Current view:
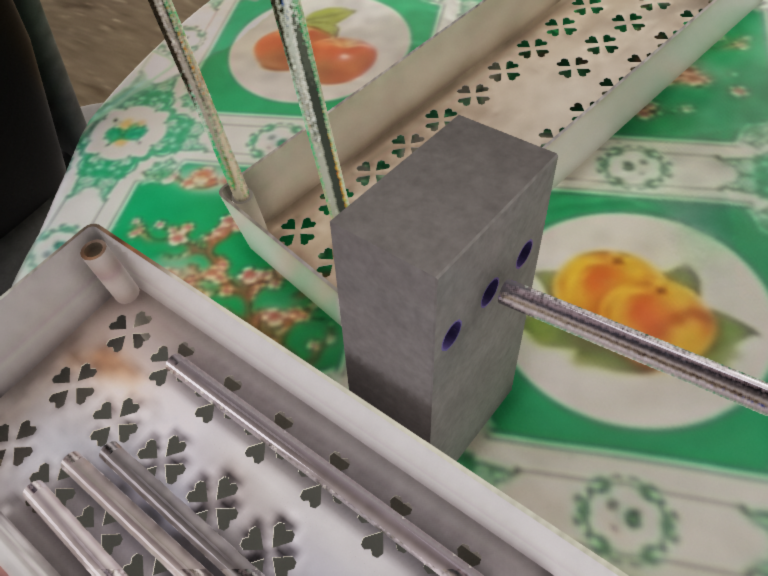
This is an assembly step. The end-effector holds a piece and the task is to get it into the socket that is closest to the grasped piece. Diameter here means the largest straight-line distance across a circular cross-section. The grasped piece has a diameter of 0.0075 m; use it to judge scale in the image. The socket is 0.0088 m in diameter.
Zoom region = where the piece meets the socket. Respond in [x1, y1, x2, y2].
[450, 220, 580, 350]
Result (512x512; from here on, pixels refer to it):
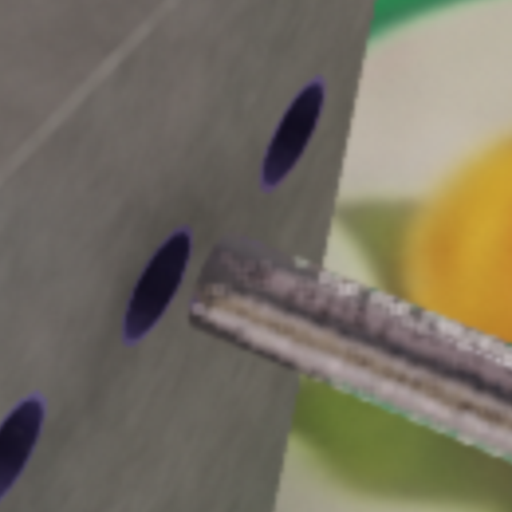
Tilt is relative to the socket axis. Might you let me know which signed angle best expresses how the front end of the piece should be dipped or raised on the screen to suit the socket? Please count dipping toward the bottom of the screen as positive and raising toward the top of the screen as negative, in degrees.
-5°
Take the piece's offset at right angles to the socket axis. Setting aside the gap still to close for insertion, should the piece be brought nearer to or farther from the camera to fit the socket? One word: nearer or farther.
farther
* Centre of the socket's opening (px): [157, 286]
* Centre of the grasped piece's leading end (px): [213, 280]
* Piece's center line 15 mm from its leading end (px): [405, 359]
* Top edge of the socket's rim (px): [185, 233]
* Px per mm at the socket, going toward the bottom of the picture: 13.4
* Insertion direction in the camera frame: [-0.79, -0.44, 0.43]
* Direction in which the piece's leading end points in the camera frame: [-0.82, -0.37, 0.44]
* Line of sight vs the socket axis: 73 degrees
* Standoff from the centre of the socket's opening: 4.8 mm
